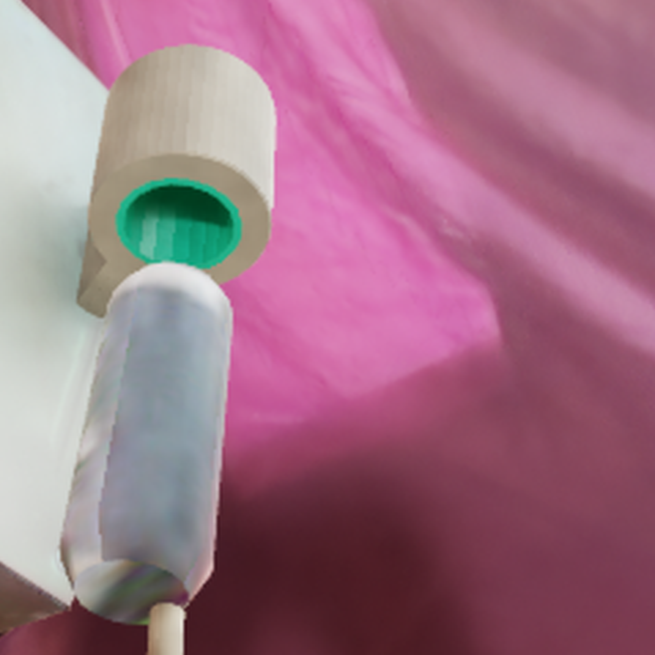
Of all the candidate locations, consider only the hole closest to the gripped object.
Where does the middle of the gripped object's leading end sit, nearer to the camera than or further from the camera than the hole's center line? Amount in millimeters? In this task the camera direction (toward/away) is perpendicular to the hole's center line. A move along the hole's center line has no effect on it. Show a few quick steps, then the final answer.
Leading end at (172, 299), hole at (178, 227)
Gap along the axis ≈ 34.0 mm
Pushed straight in, it lands at (185, 169)
Its miss has a component of 58.2 px nearer to the camera
Scale that way ≈ 3.81 px/mm
Offset = 58.2 / 3.81 = 15.3 mm
Answer: Nearer, 15.3 mm
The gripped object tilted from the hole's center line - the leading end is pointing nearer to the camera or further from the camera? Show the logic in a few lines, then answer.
If it were straight, the gripped object would be seen about 48° from end-on
It's seen about 40° from end-on
Its tail end leans 48 - 40 = 8° nearer to the camera, so its leading end points further from the camera
Answer: Further
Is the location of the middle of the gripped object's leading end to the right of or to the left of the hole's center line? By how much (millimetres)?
Right, 0.2 mm
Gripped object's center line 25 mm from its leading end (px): (161, 399)
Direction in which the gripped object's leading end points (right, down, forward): [0.11, -0.77, 0.63]
